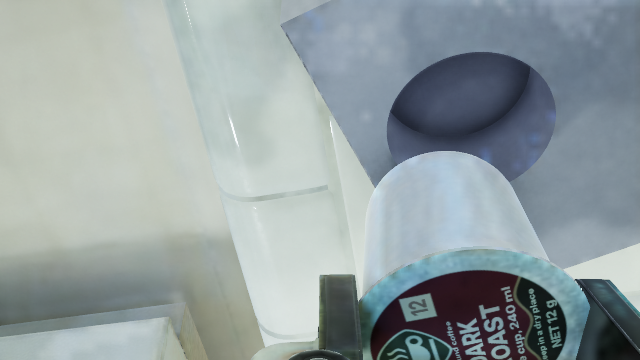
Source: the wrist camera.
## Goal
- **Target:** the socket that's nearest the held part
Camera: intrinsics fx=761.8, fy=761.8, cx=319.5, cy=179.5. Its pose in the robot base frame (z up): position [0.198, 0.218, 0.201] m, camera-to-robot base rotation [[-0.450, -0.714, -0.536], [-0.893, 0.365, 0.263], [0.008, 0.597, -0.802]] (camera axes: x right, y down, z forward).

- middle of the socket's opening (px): (470, 127)
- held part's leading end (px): (438, 205)
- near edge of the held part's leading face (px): (423, 150)
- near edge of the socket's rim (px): (453, 55)
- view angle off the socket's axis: 34.6°
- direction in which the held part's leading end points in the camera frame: [0.00, -0.59, 0.81]
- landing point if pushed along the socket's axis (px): (432, 177)
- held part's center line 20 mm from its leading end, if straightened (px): (449, 258)
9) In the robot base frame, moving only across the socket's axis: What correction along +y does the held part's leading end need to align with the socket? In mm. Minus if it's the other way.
-14.6
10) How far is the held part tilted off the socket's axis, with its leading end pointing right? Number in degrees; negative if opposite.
0.1
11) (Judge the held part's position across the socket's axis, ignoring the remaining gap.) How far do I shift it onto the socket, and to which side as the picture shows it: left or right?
12.7 mm to the right
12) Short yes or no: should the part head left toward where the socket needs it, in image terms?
No
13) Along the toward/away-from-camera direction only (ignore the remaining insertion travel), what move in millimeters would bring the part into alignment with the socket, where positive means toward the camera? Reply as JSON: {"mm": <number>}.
{"mm": 12.7}
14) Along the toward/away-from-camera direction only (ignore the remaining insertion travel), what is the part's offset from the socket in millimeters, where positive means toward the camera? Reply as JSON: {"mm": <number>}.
{"mm": -12.7}
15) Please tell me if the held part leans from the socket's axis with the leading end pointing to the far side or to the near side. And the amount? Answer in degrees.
0.7° to the far side
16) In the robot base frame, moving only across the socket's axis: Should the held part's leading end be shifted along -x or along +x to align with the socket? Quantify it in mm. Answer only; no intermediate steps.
10.5 mm +x
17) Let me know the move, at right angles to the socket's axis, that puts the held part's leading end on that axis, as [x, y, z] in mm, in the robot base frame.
[10.5, -14.6, 0.0]
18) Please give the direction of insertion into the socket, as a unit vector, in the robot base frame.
[0.00, 0.00, -1.00]
